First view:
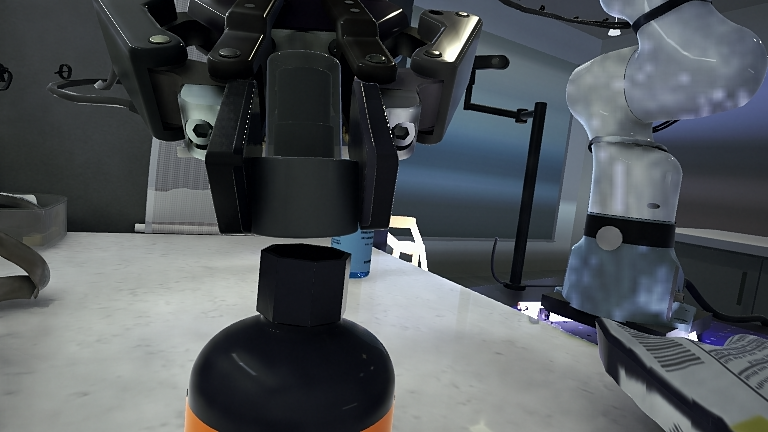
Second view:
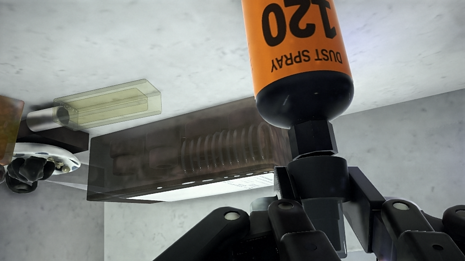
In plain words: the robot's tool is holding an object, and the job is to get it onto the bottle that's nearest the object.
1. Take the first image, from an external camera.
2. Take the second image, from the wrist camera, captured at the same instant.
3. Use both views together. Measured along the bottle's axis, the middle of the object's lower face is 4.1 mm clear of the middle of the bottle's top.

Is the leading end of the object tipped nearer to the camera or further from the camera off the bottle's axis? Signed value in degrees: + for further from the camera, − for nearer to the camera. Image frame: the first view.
-1
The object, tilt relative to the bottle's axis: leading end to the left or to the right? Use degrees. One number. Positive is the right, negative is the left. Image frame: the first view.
5
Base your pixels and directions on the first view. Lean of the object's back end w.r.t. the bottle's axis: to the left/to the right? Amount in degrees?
5° left
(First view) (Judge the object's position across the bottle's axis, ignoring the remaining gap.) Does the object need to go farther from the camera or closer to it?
Closer to the camera, by 5 mm.
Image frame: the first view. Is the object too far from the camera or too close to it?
Too far from the camera, by 5 mm.
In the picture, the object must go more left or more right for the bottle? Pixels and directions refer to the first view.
More right
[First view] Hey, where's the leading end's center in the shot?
(304, 231)
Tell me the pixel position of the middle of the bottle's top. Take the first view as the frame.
(307, 251)
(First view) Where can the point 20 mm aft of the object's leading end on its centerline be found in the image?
(304, 147)
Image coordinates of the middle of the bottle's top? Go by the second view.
(314, 156)
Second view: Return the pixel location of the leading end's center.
(316, 162)
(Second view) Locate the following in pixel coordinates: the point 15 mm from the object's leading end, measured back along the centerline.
(319, 196)
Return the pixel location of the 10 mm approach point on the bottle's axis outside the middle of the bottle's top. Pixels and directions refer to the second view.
(319, 177)
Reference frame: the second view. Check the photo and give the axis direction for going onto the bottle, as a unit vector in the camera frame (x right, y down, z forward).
[-0.11, -0.94, 0.32]
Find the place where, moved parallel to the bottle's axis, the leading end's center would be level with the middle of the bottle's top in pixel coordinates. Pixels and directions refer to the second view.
(314, 154)
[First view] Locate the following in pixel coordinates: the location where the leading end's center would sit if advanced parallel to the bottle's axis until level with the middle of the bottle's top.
(303, 247)
